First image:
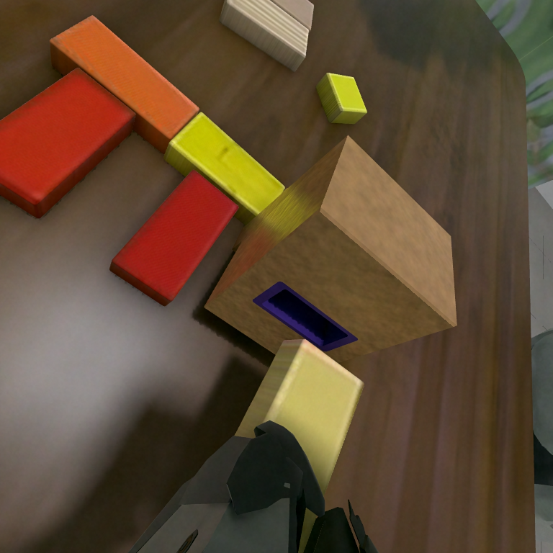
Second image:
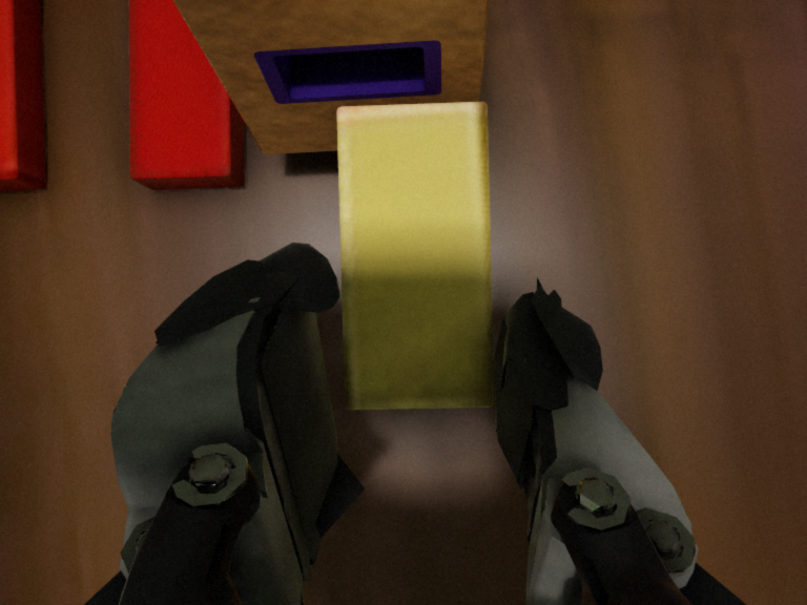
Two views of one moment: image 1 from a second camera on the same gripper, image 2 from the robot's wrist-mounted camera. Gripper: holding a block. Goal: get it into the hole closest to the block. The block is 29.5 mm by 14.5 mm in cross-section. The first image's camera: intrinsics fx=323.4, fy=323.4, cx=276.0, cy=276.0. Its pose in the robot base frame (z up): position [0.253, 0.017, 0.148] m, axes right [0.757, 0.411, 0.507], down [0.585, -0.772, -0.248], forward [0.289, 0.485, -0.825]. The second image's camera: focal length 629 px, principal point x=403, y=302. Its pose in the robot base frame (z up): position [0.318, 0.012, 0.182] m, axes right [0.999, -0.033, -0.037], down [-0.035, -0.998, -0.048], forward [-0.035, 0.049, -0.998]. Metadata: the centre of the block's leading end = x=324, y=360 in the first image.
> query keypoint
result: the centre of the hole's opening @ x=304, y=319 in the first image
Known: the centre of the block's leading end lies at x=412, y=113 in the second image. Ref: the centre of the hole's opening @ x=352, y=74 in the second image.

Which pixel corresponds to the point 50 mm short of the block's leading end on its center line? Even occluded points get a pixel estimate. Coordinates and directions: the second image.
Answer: x=418, y=355
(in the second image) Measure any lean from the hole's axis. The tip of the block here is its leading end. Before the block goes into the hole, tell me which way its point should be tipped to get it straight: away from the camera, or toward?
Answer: Away
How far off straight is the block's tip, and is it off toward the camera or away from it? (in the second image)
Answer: 16°, toward the camera
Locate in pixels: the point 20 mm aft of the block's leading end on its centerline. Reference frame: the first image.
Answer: x=300, y=415
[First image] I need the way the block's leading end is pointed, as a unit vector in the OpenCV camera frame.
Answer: [0.45, -0.78, 0.43]
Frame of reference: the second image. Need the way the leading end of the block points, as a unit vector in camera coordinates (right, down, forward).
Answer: [-0.03, -1.00, -0.02]
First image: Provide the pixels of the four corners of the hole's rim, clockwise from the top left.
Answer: x=261, y=304, x=285, y=288, x=349, y=335, x=321, y=346
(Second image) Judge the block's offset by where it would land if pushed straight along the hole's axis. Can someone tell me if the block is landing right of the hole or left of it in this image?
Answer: It's landing right of it.
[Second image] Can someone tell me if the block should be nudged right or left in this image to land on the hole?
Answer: It should be nudged left.
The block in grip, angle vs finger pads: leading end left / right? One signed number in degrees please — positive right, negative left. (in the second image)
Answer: 0
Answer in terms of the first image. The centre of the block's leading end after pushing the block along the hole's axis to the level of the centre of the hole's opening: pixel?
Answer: x=329, y=337
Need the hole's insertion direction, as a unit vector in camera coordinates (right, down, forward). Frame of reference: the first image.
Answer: [0.30, -0.71, 0.64]
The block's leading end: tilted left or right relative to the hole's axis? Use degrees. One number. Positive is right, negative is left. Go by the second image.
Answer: 0
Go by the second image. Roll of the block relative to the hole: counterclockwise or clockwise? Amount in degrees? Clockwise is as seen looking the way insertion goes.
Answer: Clockwise, 1°
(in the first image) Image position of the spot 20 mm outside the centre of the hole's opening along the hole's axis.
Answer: x=289, y=368
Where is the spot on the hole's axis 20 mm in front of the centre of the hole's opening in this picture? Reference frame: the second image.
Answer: x=353, y=161
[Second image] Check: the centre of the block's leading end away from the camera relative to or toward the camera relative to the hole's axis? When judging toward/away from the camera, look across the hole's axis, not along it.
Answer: Toward
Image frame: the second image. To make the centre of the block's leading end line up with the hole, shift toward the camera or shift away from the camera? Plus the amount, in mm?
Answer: Away, 1.4 mm
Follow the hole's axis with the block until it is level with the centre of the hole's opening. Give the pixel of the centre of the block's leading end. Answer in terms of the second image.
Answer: x=410, y=70
